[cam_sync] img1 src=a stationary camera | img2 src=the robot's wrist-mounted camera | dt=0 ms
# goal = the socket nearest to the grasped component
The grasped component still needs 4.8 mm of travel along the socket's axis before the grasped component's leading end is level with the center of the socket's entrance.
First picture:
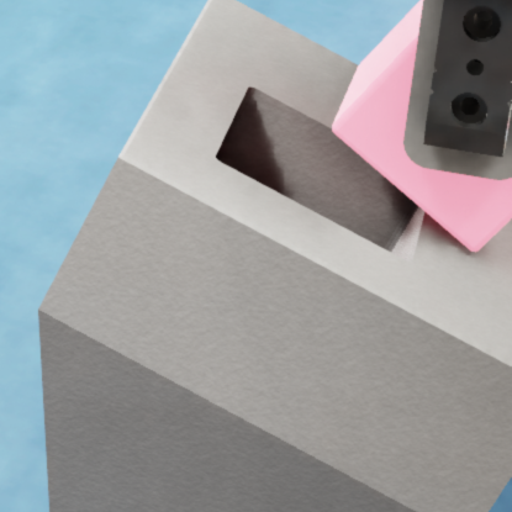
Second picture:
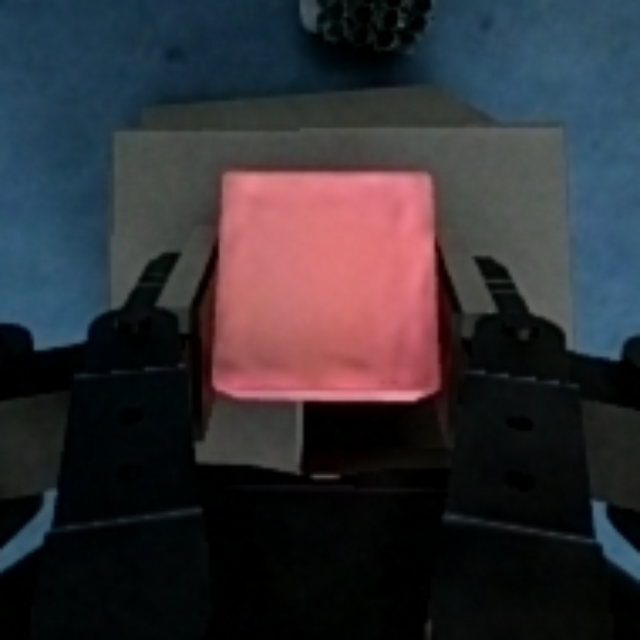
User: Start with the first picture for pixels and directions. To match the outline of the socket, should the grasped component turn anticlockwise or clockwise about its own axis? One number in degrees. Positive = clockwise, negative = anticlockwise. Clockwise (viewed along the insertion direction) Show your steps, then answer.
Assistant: Across its leading end, its midline runs from [342, 97] to [484, 219]
Matched to the socket, that would run from [342, 98] to [484, 219]
So it's rolled about 1° clockwise
Answer: -1
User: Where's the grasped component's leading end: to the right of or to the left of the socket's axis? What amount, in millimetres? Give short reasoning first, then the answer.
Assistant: Leading end at [413, 158], socket at [327, 170]
Gap along the axis ≈ 4.8 mm
Pushed straight in, it lands at [401, 179]
Its miss has a component of 68.1 px to the right
Scale that way ≈ 5.32 px/mm
Offset = 68.1 / 5.32 = 12.8 mm
Answer: 12.8 mm right
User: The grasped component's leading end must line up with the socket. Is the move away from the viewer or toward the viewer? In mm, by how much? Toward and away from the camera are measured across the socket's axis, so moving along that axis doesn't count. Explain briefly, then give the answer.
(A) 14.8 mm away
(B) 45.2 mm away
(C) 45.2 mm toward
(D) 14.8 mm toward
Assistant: Leading end at [413, 158], socket at [327, 170]
Gap along the axis ≈ 4.8 mm
Pushed straight in, it lands at [401, 179]
Its miss has a component of 29.2 px away from the viewer
Scale that way ≈ 1.97 px/mm
Offset = 29.2 / 1.97 = 14.8 mm
Answer: D
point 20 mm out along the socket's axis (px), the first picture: [377, 82]
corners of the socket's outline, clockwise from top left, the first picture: [249, 85], [432, 182], [411, 263], [214, 158]
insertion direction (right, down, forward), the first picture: [-0.41, 0.79, 0.45]
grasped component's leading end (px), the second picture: [326, 307]
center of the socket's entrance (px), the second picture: [393, 373]
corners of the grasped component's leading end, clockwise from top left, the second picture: [242, 220], [411, 222], [416, 401], [234, 398]
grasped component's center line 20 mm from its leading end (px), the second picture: [326, 291]
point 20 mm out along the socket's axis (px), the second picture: [400, 391]
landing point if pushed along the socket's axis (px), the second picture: [326, 305]
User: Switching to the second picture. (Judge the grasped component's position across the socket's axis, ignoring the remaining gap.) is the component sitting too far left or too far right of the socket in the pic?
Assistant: too far left
